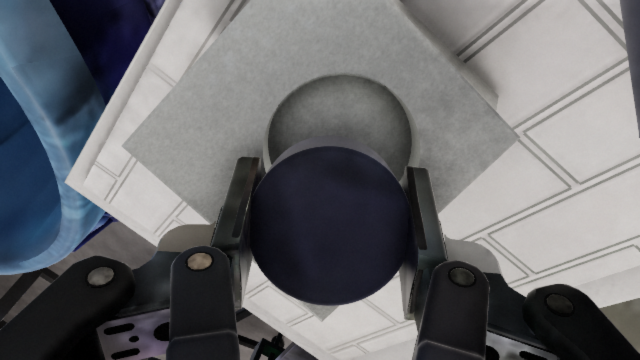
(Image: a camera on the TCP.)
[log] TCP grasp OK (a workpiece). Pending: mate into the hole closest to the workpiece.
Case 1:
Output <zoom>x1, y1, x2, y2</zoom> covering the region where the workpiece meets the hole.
<zoom>120, 0, 480, 360</zoom>
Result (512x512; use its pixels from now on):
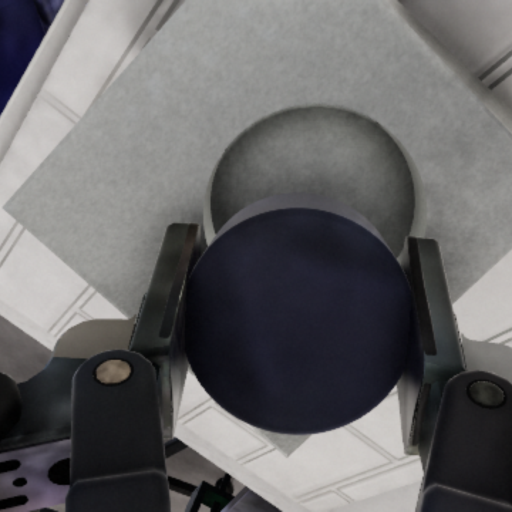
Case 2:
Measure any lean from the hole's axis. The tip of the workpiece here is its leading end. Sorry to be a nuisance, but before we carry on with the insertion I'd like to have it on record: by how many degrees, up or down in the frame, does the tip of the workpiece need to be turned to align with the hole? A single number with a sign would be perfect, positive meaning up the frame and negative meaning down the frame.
+3°
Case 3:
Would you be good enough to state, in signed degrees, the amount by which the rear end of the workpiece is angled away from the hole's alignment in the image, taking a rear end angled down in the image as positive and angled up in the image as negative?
-3°
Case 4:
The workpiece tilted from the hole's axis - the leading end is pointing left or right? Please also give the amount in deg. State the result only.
1° right
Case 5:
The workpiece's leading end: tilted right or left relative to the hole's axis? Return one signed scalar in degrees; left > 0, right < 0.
-1
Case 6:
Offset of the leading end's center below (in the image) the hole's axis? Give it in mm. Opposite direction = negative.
15.5
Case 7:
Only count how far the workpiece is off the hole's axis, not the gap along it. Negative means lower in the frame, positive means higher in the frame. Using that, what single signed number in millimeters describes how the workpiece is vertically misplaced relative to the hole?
-15.5 mm
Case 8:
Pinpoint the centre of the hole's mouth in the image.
(315, 218)
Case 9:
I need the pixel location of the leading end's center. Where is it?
(298, 290)
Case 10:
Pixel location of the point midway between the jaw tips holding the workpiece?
(300, 265)
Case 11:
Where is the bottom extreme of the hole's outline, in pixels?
(313, 324)
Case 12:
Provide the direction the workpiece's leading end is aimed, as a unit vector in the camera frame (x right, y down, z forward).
[0.02, -0.19, 0.98]
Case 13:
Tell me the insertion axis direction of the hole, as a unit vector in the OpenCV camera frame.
[0.00, -0.24, 0.97]
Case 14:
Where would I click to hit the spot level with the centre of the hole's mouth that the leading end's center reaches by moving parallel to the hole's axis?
(298, 288)
